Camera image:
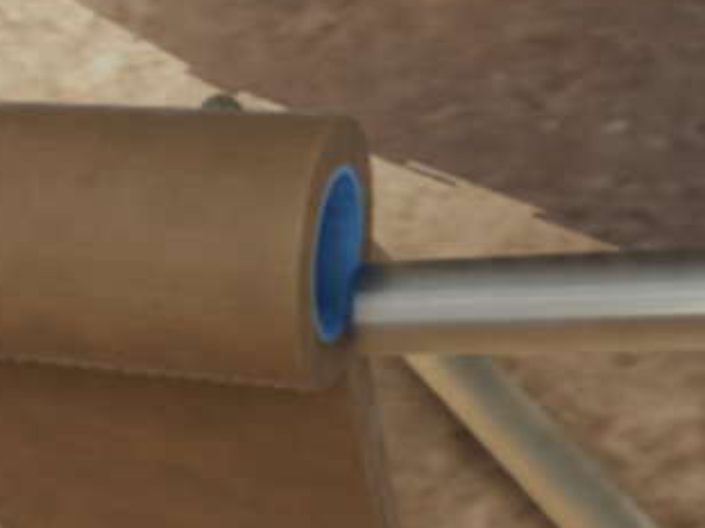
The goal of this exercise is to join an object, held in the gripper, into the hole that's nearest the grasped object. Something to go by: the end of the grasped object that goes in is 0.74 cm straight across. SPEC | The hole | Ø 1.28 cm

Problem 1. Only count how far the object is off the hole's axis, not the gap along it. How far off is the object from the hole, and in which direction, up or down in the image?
4.3 mm down
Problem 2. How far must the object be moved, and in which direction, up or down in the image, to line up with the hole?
4.3 mm up
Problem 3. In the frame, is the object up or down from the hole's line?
It's down from the line in the frame.
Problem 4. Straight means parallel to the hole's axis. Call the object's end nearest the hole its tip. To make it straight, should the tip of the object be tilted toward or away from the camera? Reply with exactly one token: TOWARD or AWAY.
TOWARD
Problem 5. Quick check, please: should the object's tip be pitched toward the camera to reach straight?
Yes
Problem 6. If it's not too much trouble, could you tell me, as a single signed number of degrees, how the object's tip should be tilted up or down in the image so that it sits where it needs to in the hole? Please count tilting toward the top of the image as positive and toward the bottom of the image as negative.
+6°
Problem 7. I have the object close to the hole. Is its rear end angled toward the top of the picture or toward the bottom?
Top
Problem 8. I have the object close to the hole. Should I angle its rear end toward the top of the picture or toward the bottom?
Bottom
